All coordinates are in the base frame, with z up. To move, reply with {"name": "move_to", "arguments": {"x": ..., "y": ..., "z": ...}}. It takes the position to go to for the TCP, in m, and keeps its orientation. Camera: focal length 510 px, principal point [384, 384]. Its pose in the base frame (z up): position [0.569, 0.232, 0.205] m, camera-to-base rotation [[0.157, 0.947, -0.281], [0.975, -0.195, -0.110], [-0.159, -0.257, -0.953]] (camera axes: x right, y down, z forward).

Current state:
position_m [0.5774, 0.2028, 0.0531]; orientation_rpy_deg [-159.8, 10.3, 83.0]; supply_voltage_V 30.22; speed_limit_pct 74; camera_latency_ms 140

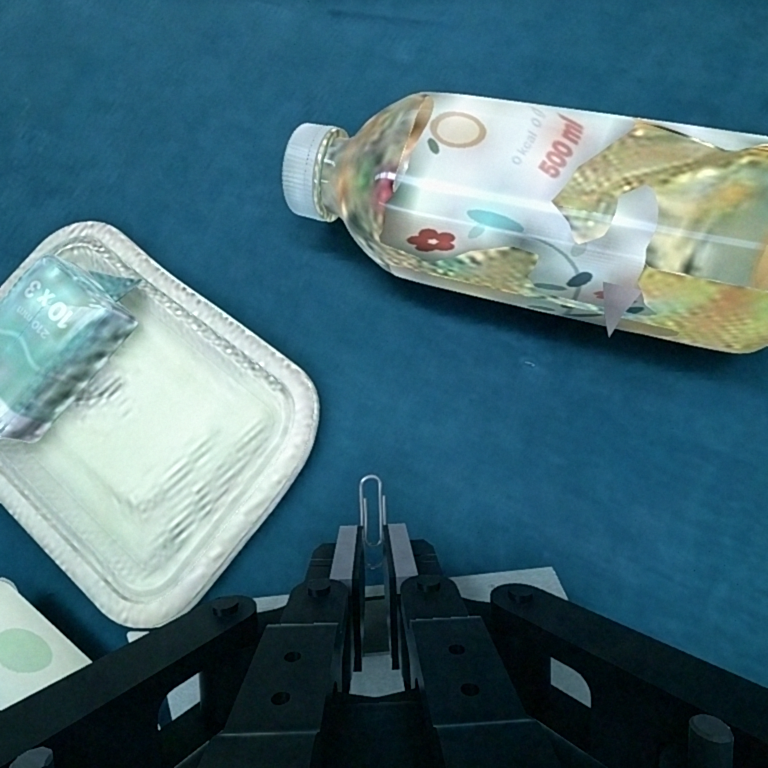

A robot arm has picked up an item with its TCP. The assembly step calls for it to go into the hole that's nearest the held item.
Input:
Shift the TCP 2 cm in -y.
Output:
{"name": "move_to", "arguments": {"x": 0.5774, "y": 0.1828, "z": 0.0531}}
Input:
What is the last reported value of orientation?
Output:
[-159.8, 10.3, 83.0]
